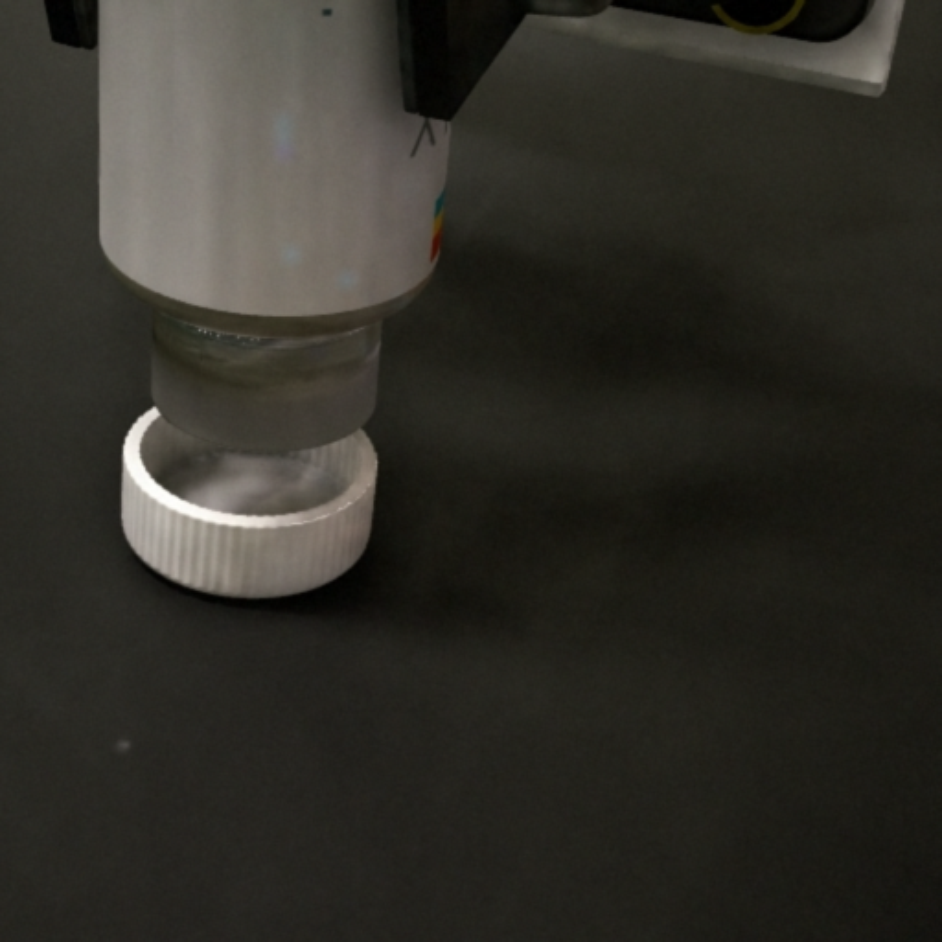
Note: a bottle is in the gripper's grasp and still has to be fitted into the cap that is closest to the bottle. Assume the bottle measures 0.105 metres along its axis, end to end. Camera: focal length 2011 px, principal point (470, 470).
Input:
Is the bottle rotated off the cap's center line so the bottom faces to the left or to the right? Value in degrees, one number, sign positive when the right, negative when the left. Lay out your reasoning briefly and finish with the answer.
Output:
Bottom at (264, 393)
50 mm back along its center line: (277, 90)
If it were straight, that would be at (284, 95)
The difference has a component of 8.0 px to the left
At about 7.06 px/mm, that's 8.0 / 7.06 = 1.1 mm
Its top leans asin(1.1 / 50) = 1° that way, so its bottom points to the right
Answer: +1
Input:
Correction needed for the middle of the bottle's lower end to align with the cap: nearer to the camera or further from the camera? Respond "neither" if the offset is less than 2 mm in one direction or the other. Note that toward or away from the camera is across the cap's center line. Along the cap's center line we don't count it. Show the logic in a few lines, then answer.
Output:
Bottom at (264, 393), cap at (251, 452)
Gap along the axis ≈ 9.3 mm
Pushed straight in, it lands at (260, 443)
Its miss has a component of 9.5 px further from the camera
Scale that way ≈ 3.48 px/mm
Offset = 9.5 / 3.48 = 2.7 mm
Answer: Nearer
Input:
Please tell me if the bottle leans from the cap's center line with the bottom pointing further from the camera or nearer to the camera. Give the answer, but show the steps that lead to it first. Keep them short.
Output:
If it were straight, the bottle would be seen about 58° from end-on
It's seen about 60° from end-on
Its top leans 60 - 58 = 2° further from the camera, so its bottom points nearer to the camera
Answer: Nearer
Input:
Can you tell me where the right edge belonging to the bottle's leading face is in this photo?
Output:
(375, 399)
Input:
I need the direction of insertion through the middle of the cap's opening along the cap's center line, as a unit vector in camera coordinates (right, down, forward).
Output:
[-0.12, 0.83, 0.55]
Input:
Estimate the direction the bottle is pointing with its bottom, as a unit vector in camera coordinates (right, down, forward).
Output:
[-0.09, 0.84, 0.53]
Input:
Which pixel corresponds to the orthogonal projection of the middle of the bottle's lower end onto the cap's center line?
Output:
(254, 402)
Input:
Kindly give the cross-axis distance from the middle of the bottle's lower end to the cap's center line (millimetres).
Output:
3.1 mm
